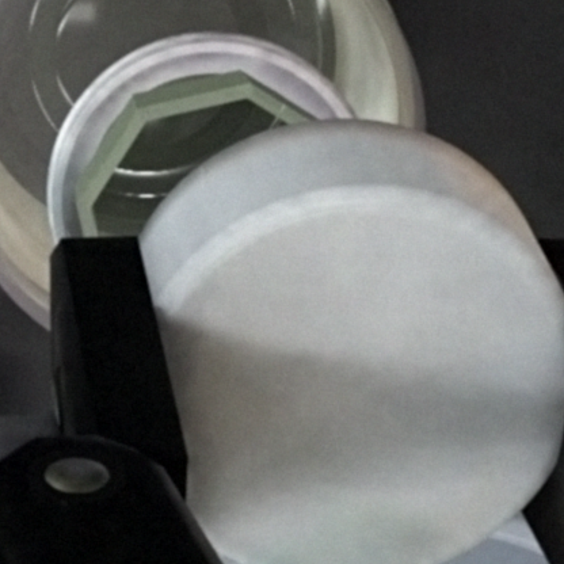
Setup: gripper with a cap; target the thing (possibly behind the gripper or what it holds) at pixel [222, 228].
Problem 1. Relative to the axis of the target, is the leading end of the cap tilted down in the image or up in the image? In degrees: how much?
12° up
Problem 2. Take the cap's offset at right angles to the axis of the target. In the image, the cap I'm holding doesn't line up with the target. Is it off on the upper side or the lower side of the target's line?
upper
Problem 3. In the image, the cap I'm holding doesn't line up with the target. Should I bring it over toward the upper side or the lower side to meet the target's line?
lower
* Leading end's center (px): (329, 314)
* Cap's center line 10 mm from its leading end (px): (349, 373)
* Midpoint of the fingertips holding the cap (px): (318, 339)
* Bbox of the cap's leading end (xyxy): [117, 115, 542, 498]
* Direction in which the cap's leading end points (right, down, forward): [-0.01, -0.40, 0.92]
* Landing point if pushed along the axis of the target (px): (275, 222)
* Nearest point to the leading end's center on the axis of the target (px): (264, 321)
